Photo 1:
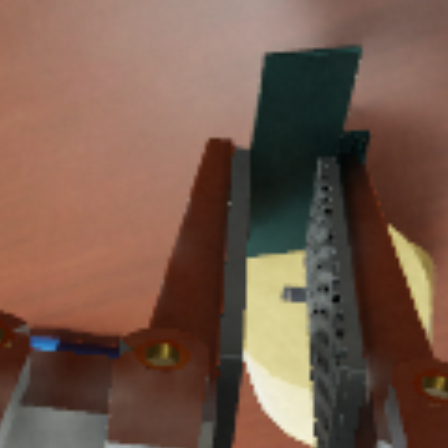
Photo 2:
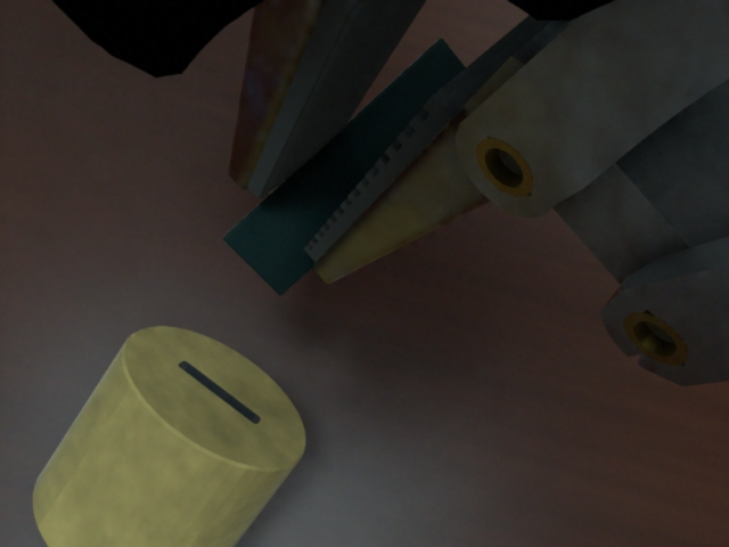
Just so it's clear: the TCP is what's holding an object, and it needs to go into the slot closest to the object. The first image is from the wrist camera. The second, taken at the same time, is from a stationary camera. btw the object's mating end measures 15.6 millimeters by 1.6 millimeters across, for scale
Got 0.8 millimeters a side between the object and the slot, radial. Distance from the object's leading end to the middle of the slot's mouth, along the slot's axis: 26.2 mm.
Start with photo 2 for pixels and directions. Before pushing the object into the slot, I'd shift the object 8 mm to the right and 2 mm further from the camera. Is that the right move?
Not yet. Tilt the object's tail end 13° to the left and 8° nearer to the camera, pivoting on its leading end. Roll it 18° clockwise, as seen from its tail end. Then make that move, and push it straight in.
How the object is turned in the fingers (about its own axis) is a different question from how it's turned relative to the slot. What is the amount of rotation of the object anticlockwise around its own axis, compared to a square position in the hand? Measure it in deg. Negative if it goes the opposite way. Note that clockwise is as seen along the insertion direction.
16
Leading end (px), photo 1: (274, 252)
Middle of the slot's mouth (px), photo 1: (328, 295)
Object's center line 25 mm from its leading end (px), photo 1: (290, 168)
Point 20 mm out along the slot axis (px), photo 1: (321, 251)
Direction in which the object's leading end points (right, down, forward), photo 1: [-0.08, 0.67, 0.74]
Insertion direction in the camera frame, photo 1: [0.15, 0.55, 0.82]
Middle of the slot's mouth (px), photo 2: (219, 392)
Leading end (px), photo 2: (251, 267)
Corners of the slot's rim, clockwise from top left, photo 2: (182, 368), (189, 363), (256, 415), (251, 420)
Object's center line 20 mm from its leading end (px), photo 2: (330, 195)
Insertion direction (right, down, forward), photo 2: [-0.57, 0.79, 0.24]
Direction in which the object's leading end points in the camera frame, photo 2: [-0.74, 0.66, 0.09]
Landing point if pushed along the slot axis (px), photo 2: (180, 373)
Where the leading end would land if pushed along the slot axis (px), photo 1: (288, 309)
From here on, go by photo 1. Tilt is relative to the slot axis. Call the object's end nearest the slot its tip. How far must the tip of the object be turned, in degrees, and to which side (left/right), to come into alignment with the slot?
14 degrees, right
